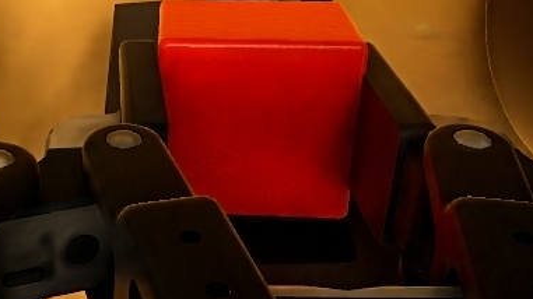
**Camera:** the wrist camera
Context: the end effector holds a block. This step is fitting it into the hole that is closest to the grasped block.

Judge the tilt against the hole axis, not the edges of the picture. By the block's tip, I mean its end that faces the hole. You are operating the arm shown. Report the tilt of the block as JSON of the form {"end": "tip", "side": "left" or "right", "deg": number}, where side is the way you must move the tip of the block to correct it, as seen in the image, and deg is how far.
{"end": "tip", "side": "right", "deg": 5}

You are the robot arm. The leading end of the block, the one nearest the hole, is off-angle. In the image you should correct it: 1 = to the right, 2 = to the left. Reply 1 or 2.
1

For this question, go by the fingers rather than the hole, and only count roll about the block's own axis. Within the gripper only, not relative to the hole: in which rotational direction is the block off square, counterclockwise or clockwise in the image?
Clockwise

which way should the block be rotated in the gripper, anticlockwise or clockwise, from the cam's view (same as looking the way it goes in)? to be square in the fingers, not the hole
anticlockwise

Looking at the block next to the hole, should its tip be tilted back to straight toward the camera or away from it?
Its tip should be tilted back away from the camera.
